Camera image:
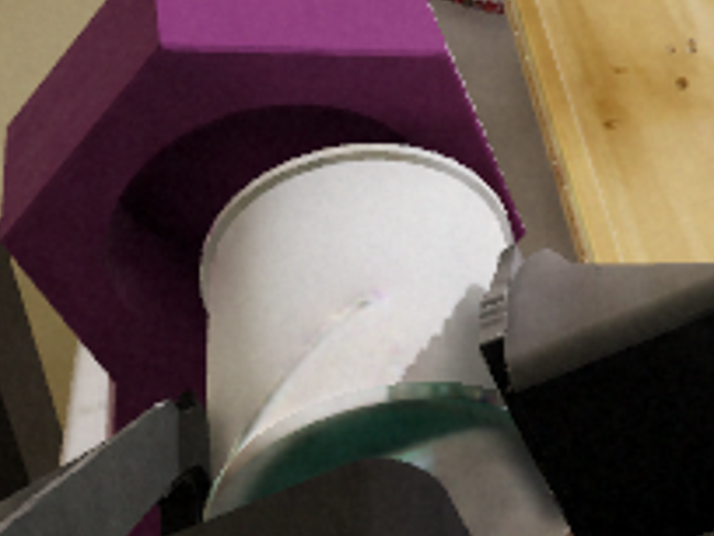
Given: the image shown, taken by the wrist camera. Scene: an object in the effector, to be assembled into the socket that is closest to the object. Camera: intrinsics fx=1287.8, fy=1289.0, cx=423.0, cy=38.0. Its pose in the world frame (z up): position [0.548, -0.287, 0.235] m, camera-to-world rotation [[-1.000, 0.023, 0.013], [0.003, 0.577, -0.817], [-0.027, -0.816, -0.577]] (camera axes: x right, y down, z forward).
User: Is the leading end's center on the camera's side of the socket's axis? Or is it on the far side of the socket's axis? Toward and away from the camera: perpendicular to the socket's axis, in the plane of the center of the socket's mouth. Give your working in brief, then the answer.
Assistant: Leading end at [357, 262], socket at [278, 239]
Gap along the axis ≈ 3.2 mm
Pushed straight in, it lands at [354, 248]
Its miss has a component of 25.7 px away from the camera
Scale that way ≈ 4.63 px/mm
Offset = 25.7 / 4.63 = 5.6 mm
So: Far side

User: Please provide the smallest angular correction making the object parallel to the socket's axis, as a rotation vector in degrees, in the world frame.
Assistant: [1, 0, 4]

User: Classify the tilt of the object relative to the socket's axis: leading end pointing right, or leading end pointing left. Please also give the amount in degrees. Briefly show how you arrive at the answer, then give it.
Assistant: Leading end at [357, 262]
30 mm back along its center line: [381, 419]
If it were straight, that would be at [397, 414]
The difference has a component of 16.3 px left
At about 7.3 px/mm, that's 16.3 / 7.3 = 2.2 mm
Its back end leans asin(2.2 / 30) = 4° that way, so its leading end points right
So: 4° right

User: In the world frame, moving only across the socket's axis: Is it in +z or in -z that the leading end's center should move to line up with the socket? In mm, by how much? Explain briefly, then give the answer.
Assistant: Move right ≈ -11.2 mm, along [-0.97, -0.22, 0.09]
Move away from the camera ≈ -5.5 mm, along [-0.08, -0.02, -1.00]
z: -11.2 × 0.09 + -5.5 × -1.0 = 4.5 mm
So: 4.5 mm +z

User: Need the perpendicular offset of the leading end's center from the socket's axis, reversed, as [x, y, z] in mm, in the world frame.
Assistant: [11.3, 2.5, 4.6]

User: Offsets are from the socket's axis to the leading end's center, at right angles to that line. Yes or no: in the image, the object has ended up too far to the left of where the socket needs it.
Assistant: No

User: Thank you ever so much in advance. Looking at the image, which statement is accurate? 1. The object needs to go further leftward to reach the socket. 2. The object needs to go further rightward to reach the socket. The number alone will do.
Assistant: 1

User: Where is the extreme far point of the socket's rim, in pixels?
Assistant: [306, 351]

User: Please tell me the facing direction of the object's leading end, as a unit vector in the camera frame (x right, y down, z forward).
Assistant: [-0.15, -0.58, 0.80]

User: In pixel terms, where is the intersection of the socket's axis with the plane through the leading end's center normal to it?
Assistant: [281, 254]

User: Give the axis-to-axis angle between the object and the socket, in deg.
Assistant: 4
